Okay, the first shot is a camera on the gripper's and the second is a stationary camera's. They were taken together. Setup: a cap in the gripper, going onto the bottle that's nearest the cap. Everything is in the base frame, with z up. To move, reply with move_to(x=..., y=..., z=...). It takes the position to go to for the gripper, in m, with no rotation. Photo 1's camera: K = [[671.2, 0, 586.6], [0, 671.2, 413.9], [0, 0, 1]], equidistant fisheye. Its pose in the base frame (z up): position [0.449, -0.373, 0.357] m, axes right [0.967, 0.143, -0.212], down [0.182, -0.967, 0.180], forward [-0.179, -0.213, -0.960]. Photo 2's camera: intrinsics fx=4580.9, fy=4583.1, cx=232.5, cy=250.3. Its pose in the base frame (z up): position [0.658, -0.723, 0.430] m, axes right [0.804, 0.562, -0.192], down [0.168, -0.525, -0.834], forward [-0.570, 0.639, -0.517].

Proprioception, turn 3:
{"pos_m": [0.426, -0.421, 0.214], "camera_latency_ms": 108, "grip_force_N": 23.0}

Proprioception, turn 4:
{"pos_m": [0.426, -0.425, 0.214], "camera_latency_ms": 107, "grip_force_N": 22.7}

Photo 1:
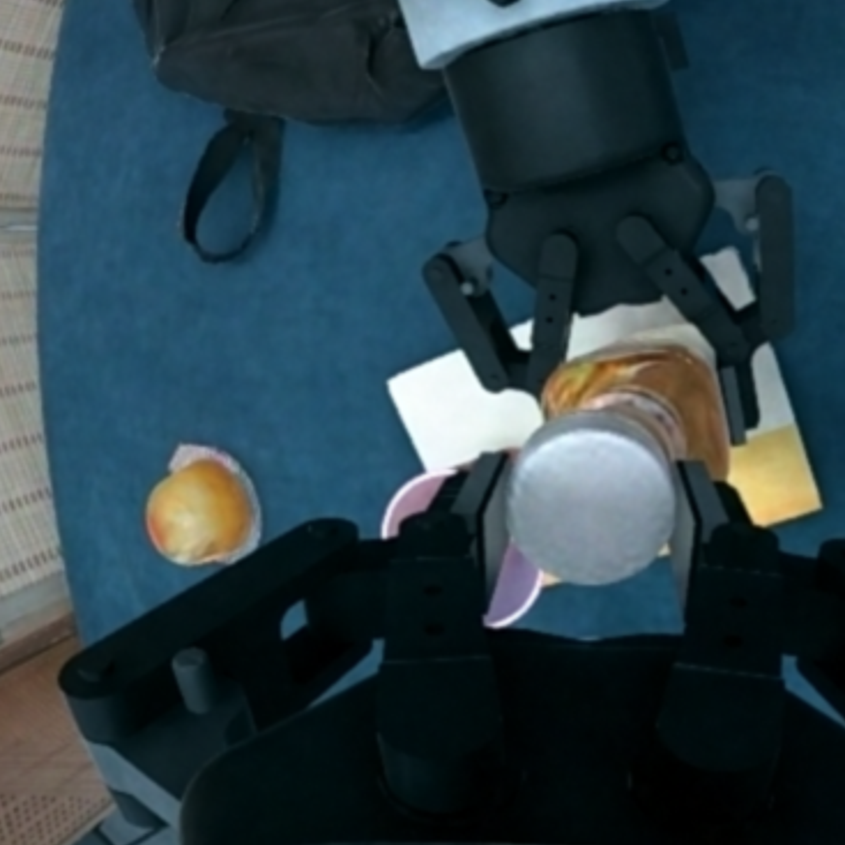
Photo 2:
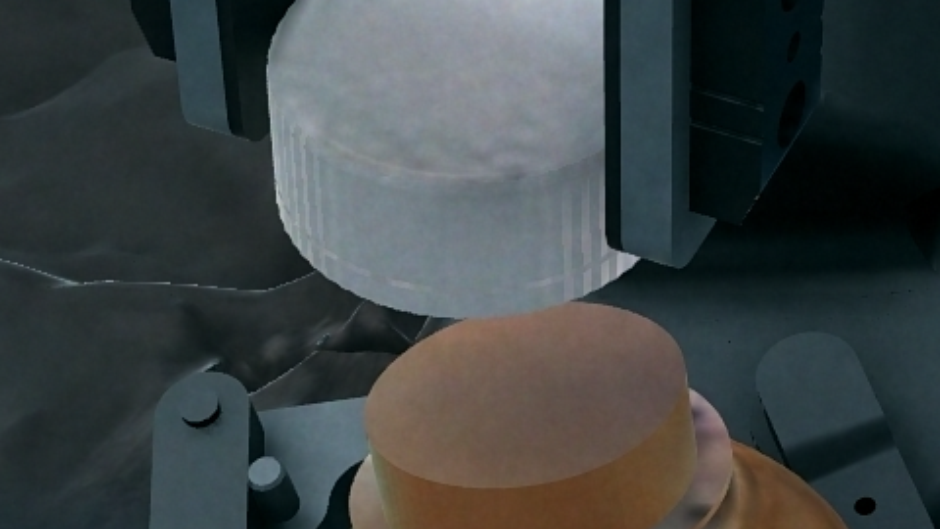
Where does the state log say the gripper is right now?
[0.426, -0.425, 0.214]

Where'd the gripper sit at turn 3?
[0.426, -0.421, 0.214]

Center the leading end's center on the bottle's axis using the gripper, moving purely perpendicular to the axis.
move_to(x=0.428, y=-0.426, z=0.214)

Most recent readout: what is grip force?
22.7 N
